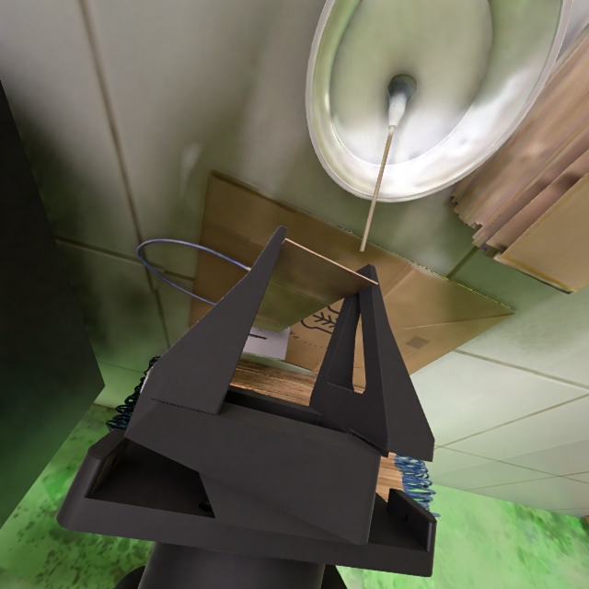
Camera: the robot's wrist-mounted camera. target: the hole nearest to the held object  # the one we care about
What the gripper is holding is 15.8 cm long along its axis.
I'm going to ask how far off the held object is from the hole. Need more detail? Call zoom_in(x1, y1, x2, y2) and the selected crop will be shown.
zoom_in(180, 240, 320, 380)
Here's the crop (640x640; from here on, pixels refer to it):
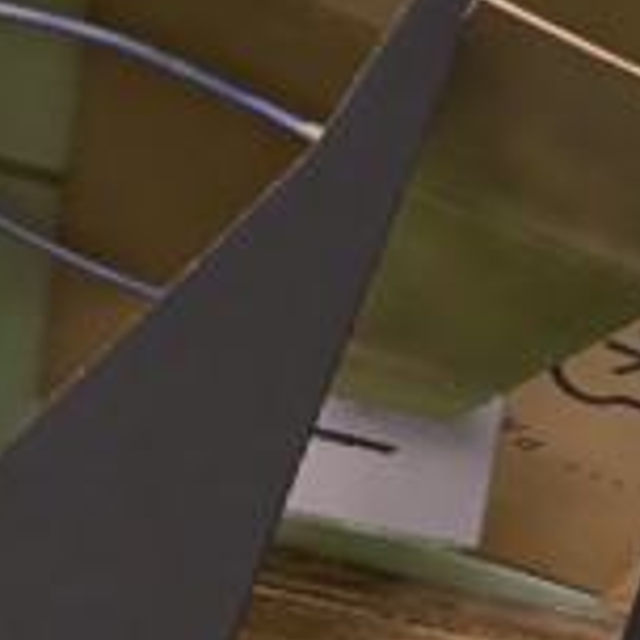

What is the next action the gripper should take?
Tilt the held object's rear end 4 degrees left and 3 degrees down in the image, pivoting on its leading end. Move the held object 12.3 mm left and 5.3 mm down in the image. Then guide it straight in.

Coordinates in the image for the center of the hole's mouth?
(293, 425)

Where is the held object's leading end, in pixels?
(353, 400)

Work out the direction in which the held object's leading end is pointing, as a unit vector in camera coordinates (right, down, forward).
[-0.34, 0.30, 0.89]

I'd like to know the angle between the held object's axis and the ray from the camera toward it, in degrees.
15

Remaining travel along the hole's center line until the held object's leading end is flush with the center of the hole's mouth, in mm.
Can't tell exactly when looking along the axis: roughly 0 to 23 mm. A look from the side would help.

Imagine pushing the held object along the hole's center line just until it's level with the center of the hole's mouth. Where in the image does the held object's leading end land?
(350, 403)

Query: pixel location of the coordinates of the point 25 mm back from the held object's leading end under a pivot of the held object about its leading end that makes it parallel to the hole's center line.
(369, 383)
